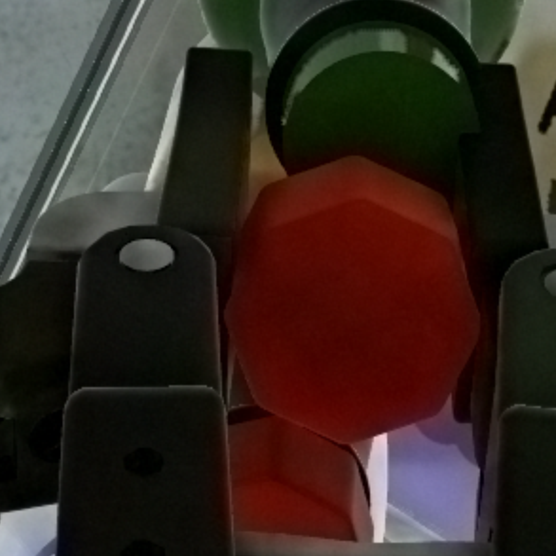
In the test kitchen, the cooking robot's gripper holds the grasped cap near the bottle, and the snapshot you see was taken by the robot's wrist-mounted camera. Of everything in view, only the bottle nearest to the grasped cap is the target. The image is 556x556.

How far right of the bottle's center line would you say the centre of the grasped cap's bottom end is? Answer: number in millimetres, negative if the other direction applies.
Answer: -4.3

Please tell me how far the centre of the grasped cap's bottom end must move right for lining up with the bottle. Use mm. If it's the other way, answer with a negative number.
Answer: 4.3

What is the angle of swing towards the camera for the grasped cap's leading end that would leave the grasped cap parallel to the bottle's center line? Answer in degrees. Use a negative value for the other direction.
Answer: 4

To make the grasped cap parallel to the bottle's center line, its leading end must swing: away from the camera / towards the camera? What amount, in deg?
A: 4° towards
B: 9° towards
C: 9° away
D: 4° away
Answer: A

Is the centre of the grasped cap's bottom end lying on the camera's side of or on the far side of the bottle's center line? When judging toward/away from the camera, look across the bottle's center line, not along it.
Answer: Far side

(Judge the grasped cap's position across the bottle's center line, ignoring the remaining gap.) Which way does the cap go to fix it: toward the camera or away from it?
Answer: Toward the camera, 11.4 mm.

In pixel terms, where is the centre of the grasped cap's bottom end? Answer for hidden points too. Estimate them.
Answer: (348, 276)

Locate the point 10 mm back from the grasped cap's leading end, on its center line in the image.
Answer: (351, 308)

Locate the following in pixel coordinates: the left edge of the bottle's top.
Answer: (281, 155)

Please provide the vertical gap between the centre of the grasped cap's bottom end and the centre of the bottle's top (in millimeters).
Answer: 5.3 mm

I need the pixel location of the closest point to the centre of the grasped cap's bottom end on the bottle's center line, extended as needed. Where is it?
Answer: (384, 164)

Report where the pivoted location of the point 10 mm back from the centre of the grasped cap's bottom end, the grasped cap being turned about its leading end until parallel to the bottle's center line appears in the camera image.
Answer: (349, 316)

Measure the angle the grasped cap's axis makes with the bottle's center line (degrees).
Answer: 5°
